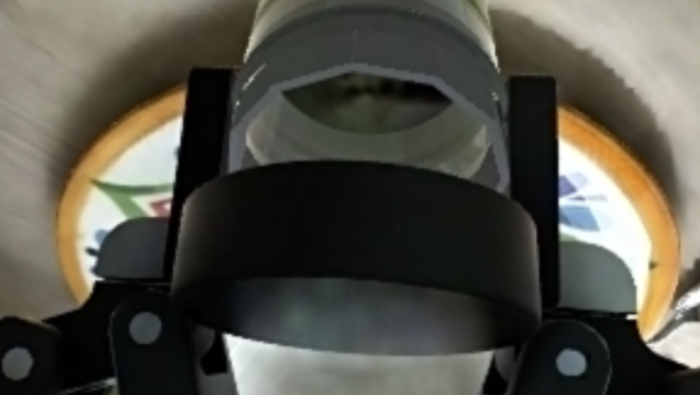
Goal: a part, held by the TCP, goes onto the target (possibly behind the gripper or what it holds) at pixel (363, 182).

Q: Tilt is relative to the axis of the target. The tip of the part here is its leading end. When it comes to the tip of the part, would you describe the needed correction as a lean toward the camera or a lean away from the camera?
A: Away

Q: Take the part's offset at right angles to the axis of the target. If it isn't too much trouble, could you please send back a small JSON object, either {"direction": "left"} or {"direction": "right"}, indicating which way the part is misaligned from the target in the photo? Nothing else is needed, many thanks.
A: {"direction": "left"}
